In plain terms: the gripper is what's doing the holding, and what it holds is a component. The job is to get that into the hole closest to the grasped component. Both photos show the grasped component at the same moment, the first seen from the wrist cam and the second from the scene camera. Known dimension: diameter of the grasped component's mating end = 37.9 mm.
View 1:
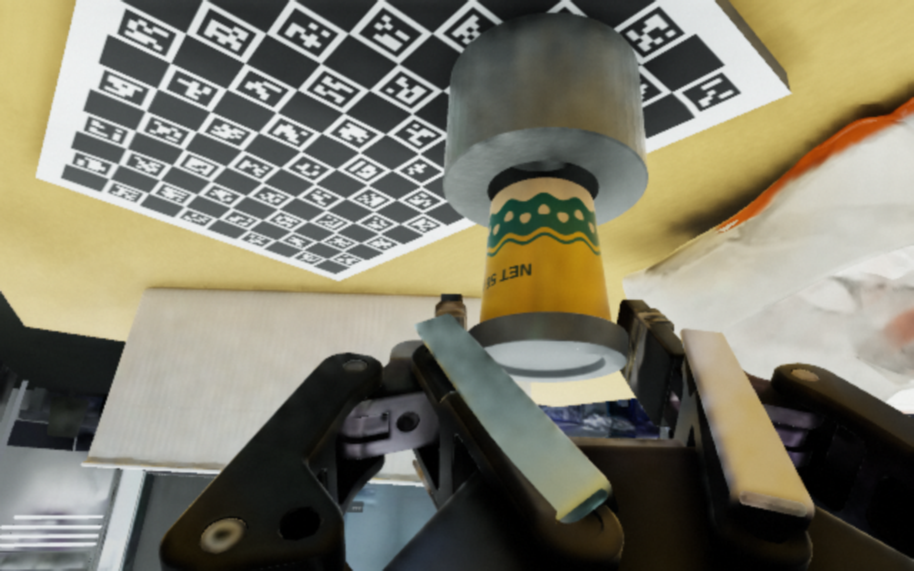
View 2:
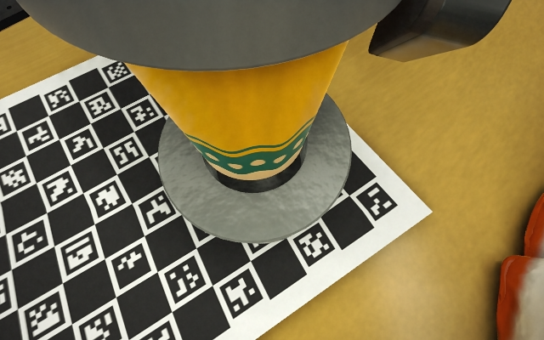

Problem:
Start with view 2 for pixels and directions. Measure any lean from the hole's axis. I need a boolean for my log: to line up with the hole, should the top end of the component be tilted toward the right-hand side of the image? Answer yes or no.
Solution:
no
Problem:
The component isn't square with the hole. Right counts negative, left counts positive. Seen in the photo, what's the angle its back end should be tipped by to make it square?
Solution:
2.0°
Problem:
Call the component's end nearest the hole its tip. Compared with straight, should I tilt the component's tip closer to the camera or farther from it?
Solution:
Farther from the camera.
